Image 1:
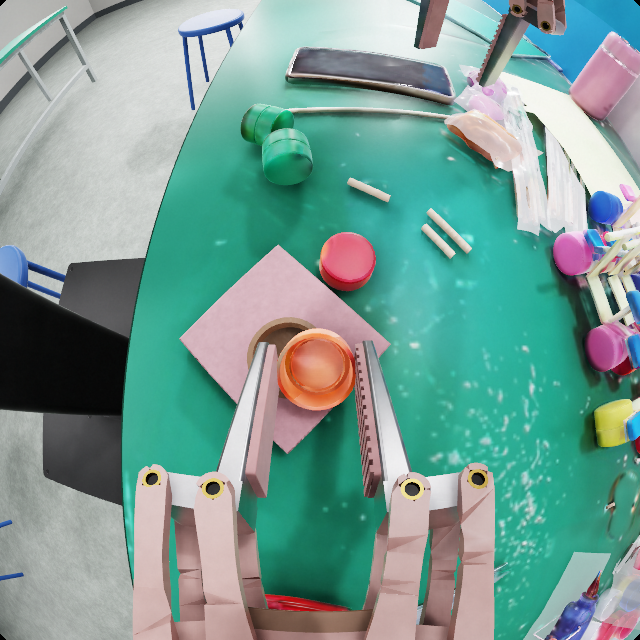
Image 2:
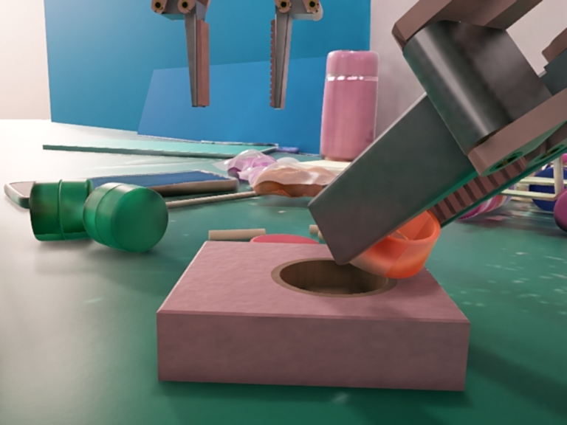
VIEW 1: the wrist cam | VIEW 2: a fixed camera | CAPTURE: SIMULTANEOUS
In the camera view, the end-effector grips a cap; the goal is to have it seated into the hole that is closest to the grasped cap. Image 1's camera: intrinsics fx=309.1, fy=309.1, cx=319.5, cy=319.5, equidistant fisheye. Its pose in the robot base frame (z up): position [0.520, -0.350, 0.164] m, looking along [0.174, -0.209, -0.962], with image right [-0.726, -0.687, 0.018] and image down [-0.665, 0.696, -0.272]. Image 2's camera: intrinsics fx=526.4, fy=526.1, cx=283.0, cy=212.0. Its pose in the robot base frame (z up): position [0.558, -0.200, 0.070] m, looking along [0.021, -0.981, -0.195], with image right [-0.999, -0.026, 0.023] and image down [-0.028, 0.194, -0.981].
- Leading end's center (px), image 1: (317, 363)
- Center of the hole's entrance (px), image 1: (287, 356)
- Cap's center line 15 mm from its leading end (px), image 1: (317, 372)
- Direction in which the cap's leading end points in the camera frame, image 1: [0.00, -0.10, 1.00]
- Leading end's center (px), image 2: (373, 249)
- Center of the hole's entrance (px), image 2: (333, 275)
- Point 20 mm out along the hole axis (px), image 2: (335, 212)
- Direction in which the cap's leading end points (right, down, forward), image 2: [-0.25, 0.85, 0.45]
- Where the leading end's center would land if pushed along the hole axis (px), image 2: (372, 270)
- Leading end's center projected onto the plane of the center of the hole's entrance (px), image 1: (317, 365)
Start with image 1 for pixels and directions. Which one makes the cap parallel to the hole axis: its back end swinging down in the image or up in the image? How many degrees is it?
Up, 21°
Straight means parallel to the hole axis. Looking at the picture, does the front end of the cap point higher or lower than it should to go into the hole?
higher
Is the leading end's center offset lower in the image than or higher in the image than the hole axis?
Lower
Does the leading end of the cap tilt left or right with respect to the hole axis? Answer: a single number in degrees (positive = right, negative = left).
1
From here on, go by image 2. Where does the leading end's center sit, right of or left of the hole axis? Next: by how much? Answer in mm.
Right, 12.3 mm
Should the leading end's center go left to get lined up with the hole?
Yes
